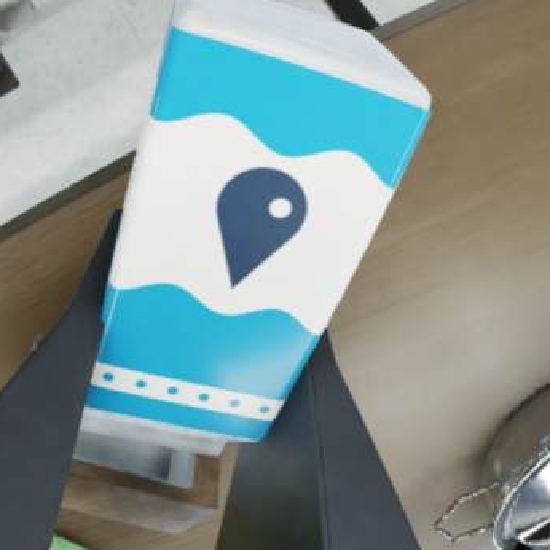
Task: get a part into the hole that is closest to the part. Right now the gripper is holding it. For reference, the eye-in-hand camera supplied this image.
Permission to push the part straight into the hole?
Not yet. Tilt the part's tail end 6.2° right and 15.5° down in the image, pivoting on its leading end. Shift the part 1.5 mm left and 6.0 mm up in the image. Then guide it straight in.

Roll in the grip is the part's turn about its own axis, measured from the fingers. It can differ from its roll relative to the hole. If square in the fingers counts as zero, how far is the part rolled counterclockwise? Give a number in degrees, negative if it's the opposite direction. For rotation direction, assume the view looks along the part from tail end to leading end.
-0.7

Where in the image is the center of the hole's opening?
(125, 439)

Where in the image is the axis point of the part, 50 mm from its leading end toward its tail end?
(203, 290)

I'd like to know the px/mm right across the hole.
3.4

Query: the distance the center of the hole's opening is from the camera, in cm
17.8 cm

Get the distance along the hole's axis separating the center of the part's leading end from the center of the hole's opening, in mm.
14.3 mm

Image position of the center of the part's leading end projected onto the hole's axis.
(142, 419)

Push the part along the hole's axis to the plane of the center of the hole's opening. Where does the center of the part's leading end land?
(129, 460)
